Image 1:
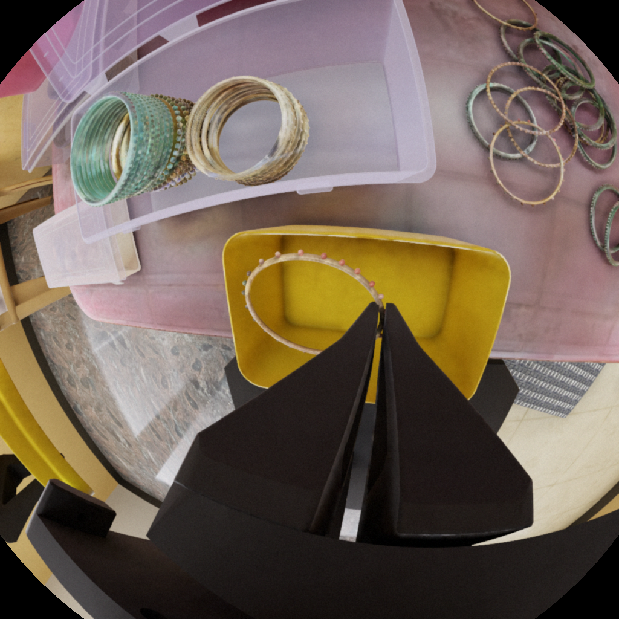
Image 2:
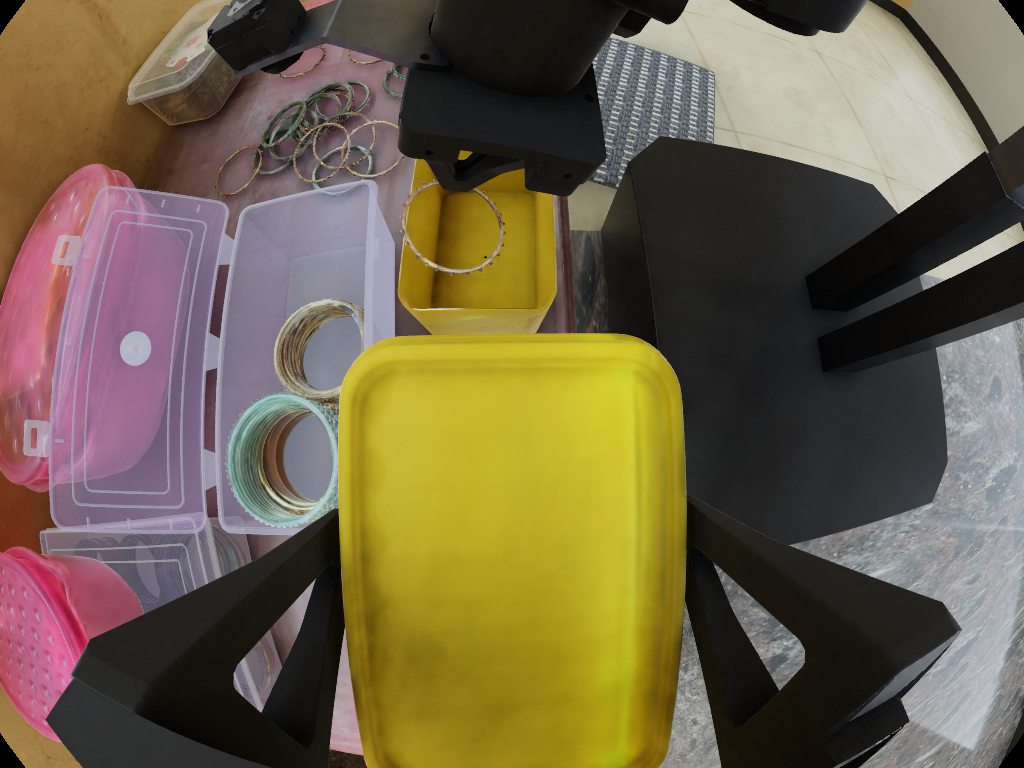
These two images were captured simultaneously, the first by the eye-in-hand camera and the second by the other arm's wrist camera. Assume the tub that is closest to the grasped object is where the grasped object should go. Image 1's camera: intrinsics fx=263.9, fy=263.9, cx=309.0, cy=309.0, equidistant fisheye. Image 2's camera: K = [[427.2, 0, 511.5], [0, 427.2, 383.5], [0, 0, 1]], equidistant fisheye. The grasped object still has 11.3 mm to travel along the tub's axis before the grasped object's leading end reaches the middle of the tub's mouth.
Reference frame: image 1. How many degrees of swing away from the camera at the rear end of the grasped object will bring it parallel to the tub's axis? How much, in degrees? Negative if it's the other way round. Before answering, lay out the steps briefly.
Leading end at [313, 310]
10 mm back along its center line: [306, 331]
If it were straight, that would be at [306, 322]
The difference has a component of 9.8 px away from the camera
At about 2.43 px/mm, that's 9.8 / 2.43 = 4.0 mm
Its rear end leans asin(4.0 / 10) = 24° that way, so its leading end points towards the camera
=> -24
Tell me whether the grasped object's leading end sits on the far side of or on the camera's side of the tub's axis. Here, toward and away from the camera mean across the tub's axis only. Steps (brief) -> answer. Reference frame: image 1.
Image 1: leading end at [313, 310], tub at [361, 331]
Image 2: leading end at [453, 225], tub at [480, 206]
Let g be the gap along the axis, d the offset away from image 1's camera, and s the offset to the right in image 1
s ≈ -21.2 mm
In image 1 it looks -5.6 mm out along the axis: 0.47 g + 0.87 d + 0.17 s = -5.6
In image 2 it looks -8.3 mm out along the axis: 0.55 g - 0.27 d + 0.79 s = -8.3
Solving: g = 11.3 mm, d = -8.4 mm
=> Camera's side
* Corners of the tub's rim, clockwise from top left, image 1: [223, 234], [513, 256], [465, 407], [242, 381]
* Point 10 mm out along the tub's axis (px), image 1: [359, 342]
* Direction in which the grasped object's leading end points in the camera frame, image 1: [0.25, -0.72, 0.64]
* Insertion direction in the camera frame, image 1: [0.23, -0.40, 0.89]
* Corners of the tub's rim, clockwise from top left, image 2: [421, 130], [548, 130], [554, 310], [398, 309]
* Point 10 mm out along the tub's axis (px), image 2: [479, 197]
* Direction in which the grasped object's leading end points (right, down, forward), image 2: [-0.41, 0.11, 0.90]
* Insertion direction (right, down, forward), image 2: [-0.02, 0.17, 0.99]
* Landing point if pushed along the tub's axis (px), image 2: [455, 235]
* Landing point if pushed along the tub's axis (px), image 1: [318, 300]
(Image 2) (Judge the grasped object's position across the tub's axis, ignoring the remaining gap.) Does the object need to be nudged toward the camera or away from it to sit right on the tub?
Away from it
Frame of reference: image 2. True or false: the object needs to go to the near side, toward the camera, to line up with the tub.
False
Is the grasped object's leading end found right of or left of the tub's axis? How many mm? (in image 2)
Left, 15.7 mm
